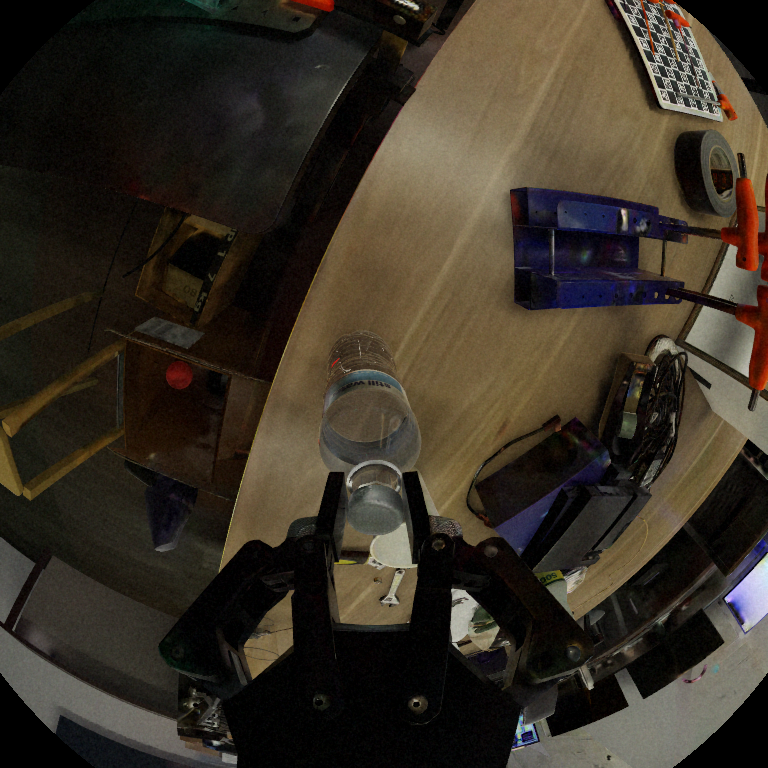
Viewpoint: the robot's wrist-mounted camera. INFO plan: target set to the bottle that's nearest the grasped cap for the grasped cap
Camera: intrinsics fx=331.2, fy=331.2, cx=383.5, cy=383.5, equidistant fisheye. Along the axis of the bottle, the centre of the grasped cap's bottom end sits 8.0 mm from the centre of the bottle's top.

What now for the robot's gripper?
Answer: Tilt the grasped cap's back end 4° to the right and 3° nearer to the camera, pivoting on its leading end. Shift the grasped cap 3.4 mm further from the camera. Then push it straight on.
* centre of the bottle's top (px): (374, 496)
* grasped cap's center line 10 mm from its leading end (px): (375, 519)
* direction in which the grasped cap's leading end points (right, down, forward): [-0.03, -0.49, 0.87]
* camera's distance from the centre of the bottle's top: 16.8 cm
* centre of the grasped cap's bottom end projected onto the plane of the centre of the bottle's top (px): (374, 491)
